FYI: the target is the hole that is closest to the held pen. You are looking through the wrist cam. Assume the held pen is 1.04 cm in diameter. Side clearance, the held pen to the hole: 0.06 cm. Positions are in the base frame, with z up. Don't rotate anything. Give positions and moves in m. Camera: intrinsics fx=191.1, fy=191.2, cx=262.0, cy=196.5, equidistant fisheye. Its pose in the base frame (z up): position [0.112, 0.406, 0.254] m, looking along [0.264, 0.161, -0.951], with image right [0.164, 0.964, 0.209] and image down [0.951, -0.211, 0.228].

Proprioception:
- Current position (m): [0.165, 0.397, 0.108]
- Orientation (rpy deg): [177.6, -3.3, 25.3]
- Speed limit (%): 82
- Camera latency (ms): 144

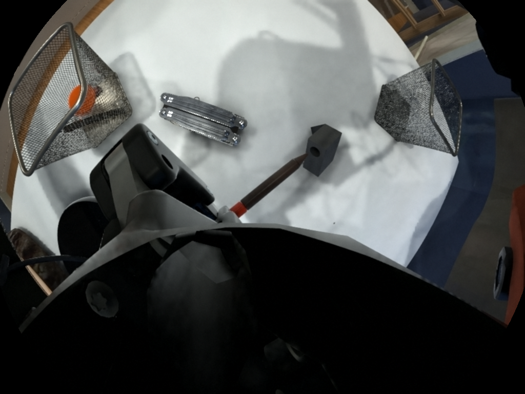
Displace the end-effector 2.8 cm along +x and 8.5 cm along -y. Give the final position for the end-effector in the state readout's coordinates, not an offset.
[0.193, 0.312, 0.108]

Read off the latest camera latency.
144 ms
